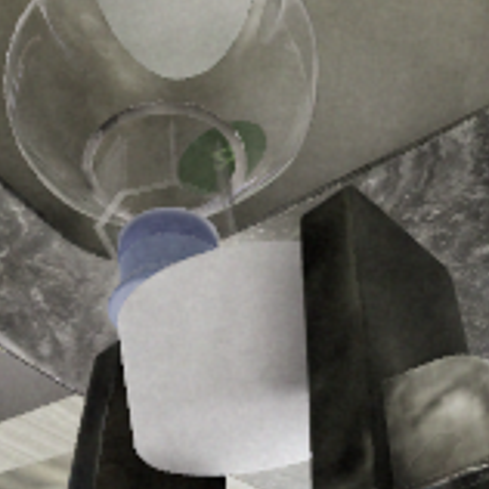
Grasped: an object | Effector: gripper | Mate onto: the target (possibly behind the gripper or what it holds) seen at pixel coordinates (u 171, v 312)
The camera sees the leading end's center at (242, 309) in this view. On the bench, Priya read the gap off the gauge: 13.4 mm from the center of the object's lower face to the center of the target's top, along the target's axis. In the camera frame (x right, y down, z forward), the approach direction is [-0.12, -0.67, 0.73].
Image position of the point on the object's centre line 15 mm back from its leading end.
(266, 418)
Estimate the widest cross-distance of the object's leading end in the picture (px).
248 px
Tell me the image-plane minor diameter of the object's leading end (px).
114 px
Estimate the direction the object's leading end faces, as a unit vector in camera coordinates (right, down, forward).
[-0.19, -0.75, 0.63]
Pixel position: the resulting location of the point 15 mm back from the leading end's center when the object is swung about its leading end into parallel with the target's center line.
(257, 413)
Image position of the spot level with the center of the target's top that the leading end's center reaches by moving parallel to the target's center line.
(231, 232)
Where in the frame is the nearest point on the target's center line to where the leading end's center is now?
(176, 384)
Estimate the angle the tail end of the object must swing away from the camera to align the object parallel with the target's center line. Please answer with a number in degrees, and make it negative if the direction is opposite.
-8
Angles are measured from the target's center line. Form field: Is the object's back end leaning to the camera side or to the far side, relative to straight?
The back end leans 8° to the far side.
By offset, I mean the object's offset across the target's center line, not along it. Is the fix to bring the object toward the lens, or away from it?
Away from the lens, 18.2 mm.
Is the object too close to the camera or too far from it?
Too close
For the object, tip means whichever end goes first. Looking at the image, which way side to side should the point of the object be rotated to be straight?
Right
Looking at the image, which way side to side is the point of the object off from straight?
Left
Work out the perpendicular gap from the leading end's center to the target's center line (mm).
20.8 mm
